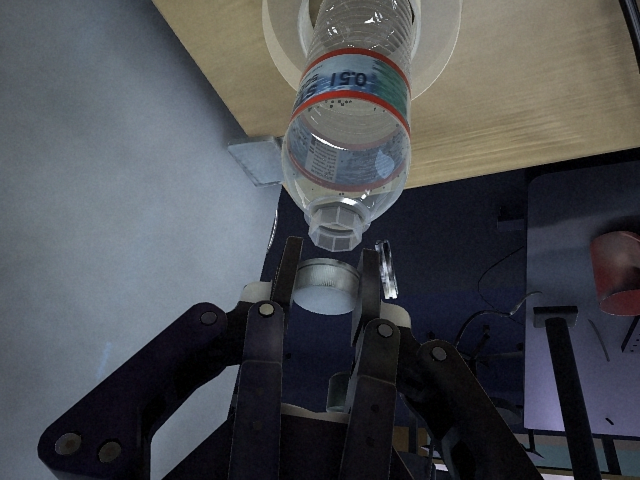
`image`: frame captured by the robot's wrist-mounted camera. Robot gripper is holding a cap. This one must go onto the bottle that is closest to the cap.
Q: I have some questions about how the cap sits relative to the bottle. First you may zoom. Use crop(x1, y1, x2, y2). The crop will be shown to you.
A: crop(260, 200, 380, 320)
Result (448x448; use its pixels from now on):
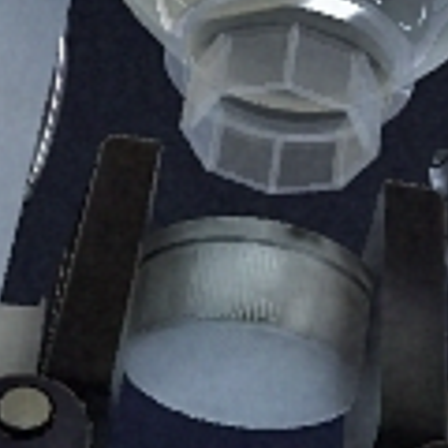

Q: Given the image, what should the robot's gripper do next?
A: Move the cap 5.1 mm toward the camera. Then push it straight on.

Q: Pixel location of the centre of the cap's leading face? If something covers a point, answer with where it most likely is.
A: (254, 282)

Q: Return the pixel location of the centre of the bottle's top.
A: (279, 141)

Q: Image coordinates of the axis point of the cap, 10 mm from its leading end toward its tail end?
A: (243, 361)

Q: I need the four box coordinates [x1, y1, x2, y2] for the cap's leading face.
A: [130, 215, 378, 342]

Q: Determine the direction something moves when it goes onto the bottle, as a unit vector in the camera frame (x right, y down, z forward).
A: [0.13, -0.82, 0.56]

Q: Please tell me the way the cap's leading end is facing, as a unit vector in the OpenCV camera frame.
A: [0.13, -0.82, 0.56]

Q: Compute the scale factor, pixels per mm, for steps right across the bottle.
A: 8.5

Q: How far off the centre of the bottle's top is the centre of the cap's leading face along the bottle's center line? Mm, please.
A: 16.4 mm

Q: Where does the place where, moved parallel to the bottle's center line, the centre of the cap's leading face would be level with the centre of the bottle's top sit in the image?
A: (270, 164)

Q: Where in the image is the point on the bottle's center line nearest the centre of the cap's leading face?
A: (262, 261)
